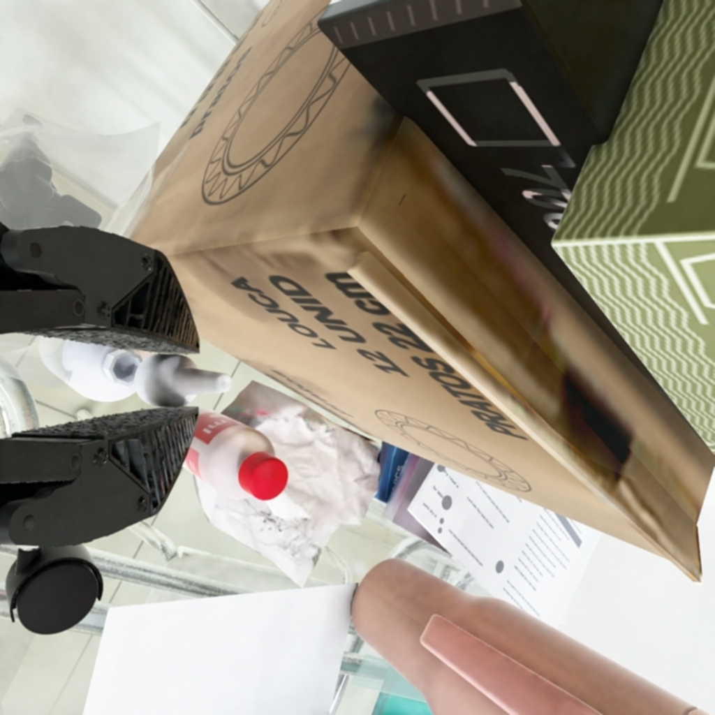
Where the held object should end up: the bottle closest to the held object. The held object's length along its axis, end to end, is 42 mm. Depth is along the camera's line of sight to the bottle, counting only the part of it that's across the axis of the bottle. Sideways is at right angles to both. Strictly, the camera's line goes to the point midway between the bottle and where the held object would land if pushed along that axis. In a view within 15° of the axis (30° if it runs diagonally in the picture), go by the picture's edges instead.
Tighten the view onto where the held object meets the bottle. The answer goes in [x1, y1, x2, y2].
[60, 300, 260, 500]
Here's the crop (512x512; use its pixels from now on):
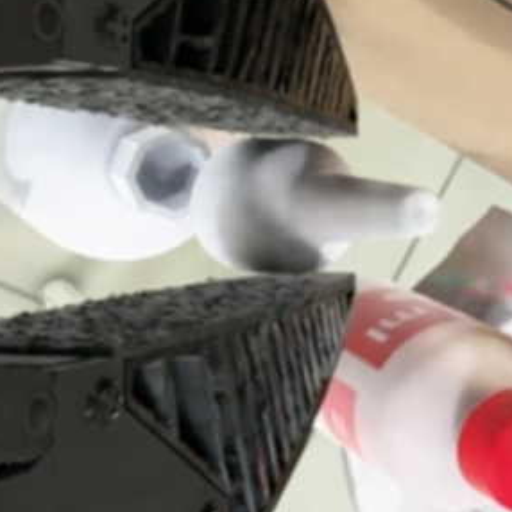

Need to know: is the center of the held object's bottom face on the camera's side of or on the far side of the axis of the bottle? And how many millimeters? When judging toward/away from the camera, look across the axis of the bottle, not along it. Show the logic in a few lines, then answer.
Leading end at (252, 204), bottle at (173, 176)
Gap along the axis ≈ 33.9 mm
Pushed straight on, it lands at (188, 177)
Its miss has a component of 13.3 px away from the camera
Scale that way ≈ 6.3 px/mm
Offset = 13.3 / 6.3 = 2.1 mm
Answer: 2.1 mm to the far side

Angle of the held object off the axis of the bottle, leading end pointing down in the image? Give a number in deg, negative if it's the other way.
10

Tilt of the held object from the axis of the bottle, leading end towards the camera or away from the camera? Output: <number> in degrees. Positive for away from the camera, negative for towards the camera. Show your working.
Leading end at (252, 204)
30 mm back along its center line: (369, 209)
If it were straight, that would be at (327, 235)
The difference has a component of 28.6 px away from the camera
At about 7.45 px/mm, that's 28.6 / 7.45 = 3.8 mm
Its tail end leans asin(3.8 / 30) = 7° that way, so its leading end points towards the camera
Answer: -7

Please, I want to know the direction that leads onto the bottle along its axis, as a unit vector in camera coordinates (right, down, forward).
[-0.61, -0.10, 0.79]

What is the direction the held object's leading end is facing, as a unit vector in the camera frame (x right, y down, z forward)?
[-0.75, 0.01, 0.66]

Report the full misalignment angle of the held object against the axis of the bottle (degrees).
12
